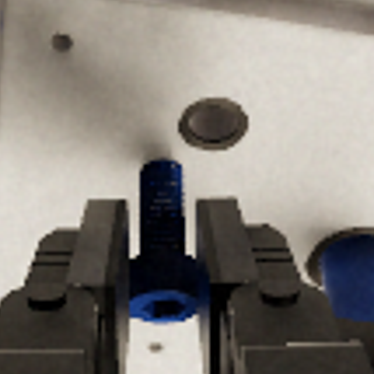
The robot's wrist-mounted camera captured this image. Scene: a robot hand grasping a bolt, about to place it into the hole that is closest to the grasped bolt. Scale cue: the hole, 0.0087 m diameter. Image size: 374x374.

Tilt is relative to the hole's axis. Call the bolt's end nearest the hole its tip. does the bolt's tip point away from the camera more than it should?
no
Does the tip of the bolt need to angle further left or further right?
Further right
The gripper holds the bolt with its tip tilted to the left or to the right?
The tip is tilted to the left.
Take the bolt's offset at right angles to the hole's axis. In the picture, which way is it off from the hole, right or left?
left
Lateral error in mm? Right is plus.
-9.6 mm
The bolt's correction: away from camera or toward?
Toward the camera.
